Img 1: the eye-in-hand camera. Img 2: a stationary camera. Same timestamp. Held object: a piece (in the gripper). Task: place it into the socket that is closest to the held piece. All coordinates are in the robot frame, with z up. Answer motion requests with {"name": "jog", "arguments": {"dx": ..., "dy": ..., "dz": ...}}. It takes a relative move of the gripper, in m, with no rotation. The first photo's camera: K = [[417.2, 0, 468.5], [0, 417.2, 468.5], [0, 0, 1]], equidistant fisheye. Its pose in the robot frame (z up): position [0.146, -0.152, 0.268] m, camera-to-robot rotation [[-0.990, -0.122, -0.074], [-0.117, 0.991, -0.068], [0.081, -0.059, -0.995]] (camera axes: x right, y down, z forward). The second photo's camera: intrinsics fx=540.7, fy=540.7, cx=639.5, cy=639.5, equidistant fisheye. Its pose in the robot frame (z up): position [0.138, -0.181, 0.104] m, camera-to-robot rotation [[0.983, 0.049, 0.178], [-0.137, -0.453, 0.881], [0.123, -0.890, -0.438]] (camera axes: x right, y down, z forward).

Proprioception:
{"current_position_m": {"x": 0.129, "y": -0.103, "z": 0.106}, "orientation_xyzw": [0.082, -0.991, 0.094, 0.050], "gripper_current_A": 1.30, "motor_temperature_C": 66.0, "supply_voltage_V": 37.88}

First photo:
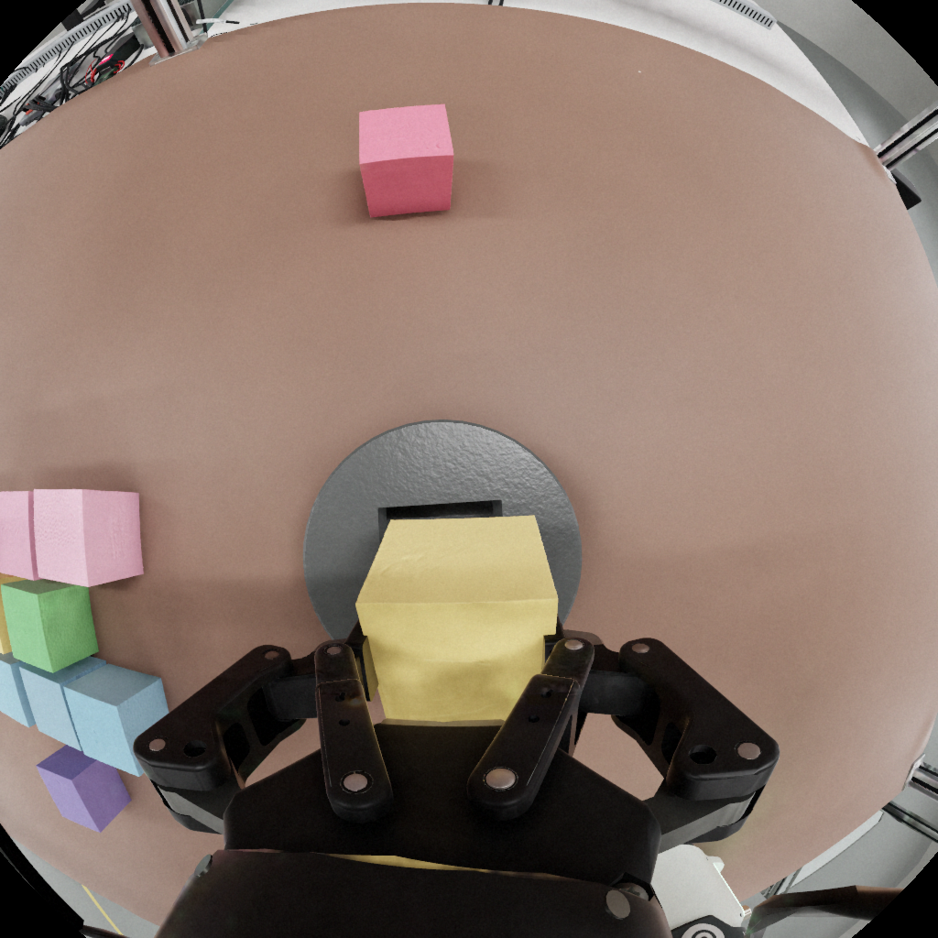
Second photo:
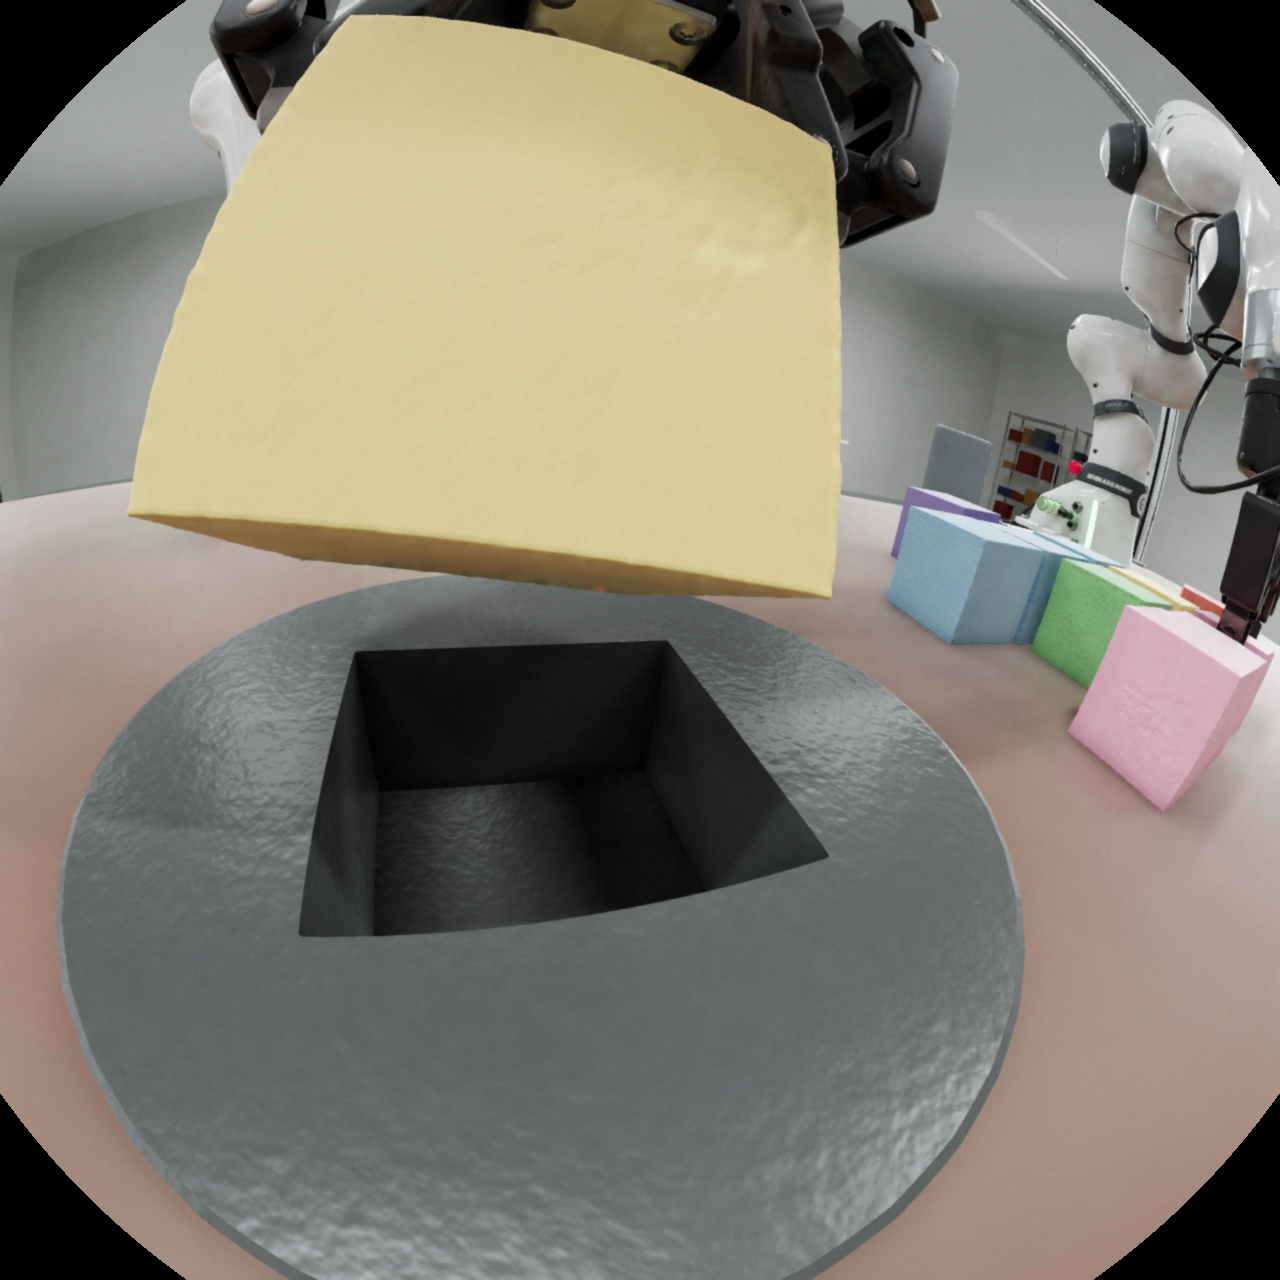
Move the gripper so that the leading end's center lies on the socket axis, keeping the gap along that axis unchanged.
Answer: {"name": "jog", "arguments": {"dx": 0.010, "dy": 0.000, "dz": 0.000}}
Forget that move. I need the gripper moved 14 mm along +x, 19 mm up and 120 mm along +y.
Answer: {"name": "jog", "arguments": {"dx": 0.014, "dy": 0.120, "dz": 0.019}}
